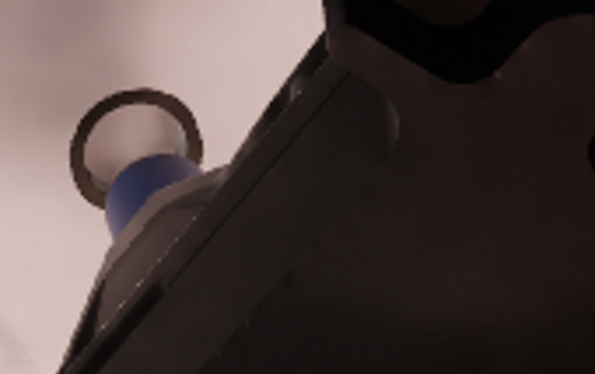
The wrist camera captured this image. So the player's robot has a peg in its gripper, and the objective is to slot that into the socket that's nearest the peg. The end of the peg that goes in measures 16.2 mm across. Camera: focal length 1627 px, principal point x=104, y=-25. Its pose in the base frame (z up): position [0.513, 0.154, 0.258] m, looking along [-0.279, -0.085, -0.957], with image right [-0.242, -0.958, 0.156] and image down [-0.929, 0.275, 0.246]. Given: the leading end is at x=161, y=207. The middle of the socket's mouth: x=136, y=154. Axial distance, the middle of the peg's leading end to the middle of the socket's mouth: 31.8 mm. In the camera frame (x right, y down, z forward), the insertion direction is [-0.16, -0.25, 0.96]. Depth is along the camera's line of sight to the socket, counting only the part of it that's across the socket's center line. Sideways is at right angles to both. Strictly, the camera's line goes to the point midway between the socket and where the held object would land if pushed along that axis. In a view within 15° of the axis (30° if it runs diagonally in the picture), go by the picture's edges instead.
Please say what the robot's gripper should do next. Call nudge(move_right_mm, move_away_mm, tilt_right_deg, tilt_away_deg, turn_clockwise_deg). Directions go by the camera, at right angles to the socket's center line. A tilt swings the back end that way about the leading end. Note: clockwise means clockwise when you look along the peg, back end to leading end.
nudge(0.2, 4.5, 0, 4, 0)
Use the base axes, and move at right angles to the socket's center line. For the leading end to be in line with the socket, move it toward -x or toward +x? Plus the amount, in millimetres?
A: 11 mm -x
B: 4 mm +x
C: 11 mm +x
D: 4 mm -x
D
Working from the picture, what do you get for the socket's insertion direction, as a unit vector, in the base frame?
[0.00, 0.00, -1.00]
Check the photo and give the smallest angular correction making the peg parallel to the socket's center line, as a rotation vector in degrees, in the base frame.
[1, -4, 0]
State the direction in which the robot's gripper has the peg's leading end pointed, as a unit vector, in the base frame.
[-0.07, -0.02, -1.00]
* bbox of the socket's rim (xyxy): [83, 104, 188, 203]
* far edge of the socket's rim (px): x=158, y=198
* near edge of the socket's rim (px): x=114, y=109
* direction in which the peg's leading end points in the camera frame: [-0.12, -0.18, 0.98]
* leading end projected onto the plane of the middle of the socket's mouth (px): x=123, y=131
